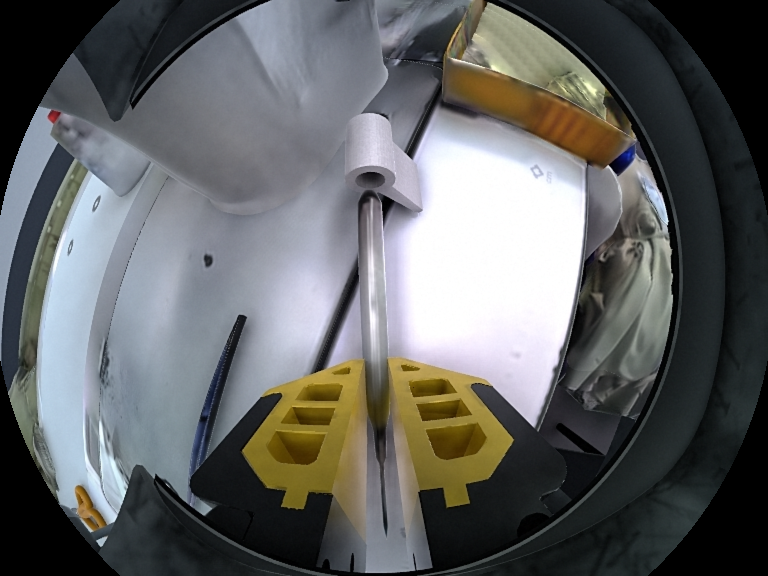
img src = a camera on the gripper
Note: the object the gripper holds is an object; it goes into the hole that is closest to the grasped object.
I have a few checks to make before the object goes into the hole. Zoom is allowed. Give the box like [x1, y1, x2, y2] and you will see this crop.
[310, 140, 430, 260]
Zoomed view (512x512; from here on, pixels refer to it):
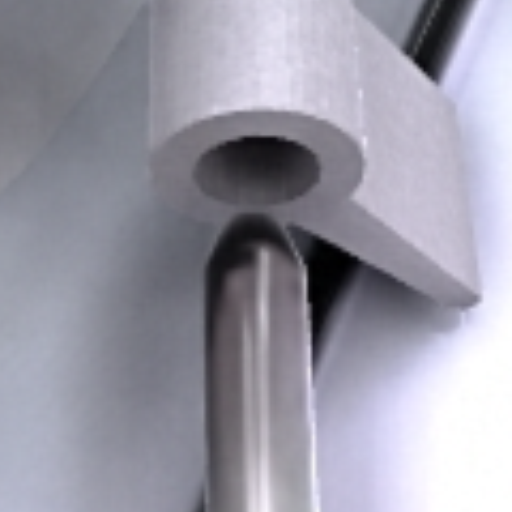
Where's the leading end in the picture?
[251, 226]
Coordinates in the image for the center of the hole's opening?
[257, 172]
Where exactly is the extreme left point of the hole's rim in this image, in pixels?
[192, 175]
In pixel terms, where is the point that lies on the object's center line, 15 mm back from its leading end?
[257, 376]
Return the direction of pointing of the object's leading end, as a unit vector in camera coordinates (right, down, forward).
[-0.05, -0.99, 0.12]
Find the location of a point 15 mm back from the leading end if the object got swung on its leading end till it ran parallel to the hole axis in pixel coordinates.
[257, 372]
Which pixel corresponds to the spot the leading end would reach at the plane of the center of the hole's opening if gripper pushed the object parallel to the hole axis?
[250, 198]
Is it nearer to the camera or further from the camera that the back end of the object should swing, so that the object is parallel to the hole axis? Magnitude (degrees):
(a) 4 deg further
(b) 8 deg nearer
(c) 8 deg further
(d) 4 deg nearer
d
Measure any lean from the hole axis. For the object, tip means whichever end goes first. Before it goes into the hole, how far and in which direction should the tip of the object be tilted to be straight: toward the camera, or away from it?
4° away from the camera
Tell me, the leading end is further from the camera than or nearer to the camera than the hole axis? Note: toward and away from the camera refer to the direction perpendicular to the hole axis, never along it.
further
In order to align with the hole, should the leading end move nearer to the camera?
yes
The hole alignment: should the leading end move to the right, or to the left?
right
